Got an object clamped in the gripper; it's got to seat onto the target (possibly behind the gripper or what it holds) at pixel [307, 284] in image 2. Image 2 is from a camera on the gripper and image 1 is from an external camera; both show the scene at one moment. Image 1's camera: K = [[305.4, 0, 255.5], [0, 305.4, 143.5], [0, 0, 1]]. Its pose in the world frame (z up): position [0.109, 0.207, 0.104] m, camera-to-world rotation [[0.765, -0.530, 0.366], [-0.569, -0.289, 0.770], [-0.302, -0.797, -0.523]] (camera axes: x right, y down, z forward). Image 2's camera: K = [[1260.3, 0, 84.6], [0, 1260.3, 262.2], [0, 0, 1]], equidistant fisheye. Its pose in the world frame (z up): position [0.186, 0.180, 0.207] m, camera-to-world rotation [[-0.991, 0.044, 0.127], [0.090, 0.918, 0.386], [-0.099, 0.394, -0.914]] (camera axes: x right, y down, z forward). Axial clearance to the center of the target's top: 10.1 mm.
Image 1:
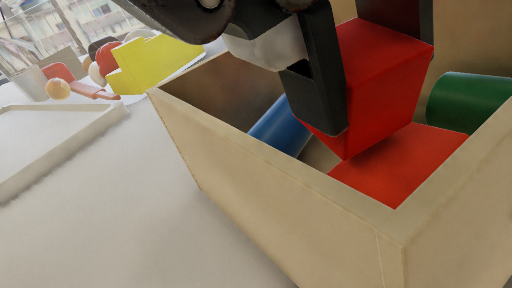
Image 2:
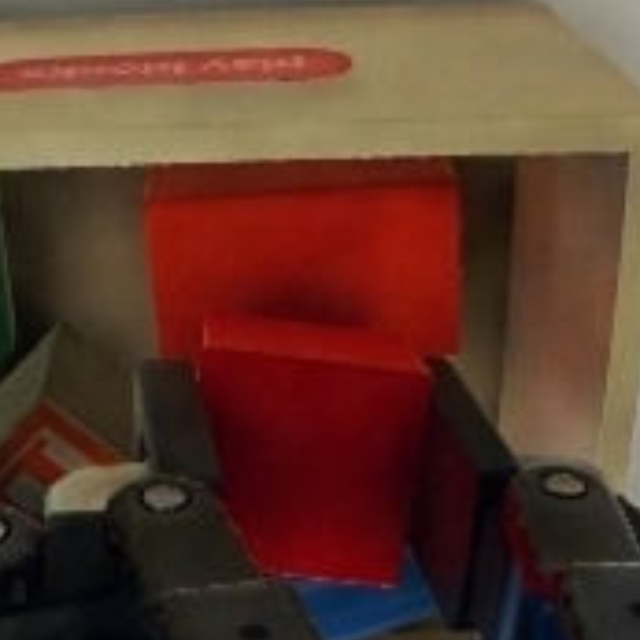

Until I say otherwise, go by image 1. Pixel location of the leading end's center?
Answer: (348, 119)
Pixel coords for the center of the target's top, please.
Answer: (388, 160)
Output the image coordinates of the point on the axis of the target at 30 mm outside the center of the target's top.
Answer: (381, 78)
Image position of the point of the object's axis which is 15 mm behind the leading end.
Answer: (352, 85)
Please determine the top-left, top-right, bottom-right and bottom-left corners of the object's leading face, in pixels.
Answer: (291, 115), (352, 84), (412, 123), (343, 163)
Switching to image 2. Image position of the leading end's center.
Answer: (294, 417)
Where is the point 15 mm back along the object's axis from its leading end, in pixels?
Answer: (299, 443)
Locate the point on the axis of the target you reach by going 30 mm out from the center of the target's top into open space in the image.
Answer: (321, 380)
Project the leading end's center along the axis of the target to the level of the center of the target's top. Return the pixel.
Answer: (291, 384)
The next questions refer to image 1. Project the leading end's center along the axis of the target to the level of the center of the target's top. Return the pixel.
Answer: (352, 141)
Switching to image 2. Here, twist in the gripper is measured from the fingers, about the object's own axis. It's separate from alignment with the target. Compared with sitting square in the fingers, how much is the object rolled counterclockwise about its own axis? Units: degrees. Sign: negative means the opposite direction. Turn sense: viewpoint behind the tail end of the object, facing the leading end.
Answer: -6
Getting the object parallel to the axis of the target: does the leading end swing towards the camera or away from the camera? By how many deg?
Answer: 16° towards
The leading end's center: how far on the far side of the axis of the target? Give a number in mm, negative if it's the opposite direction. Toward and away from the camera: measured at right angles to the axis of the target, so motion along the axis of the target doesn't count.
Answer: 16.7
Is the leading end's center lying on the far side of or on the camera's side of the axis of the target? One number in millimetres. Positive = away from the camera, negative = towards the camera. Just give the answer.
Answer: 16.7
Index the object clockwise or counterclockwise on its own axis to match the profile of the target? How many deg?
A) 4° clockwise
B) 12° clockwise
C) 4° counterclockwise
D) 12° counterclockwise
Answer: D
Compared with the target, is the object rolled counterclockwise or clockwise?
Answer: clockwise
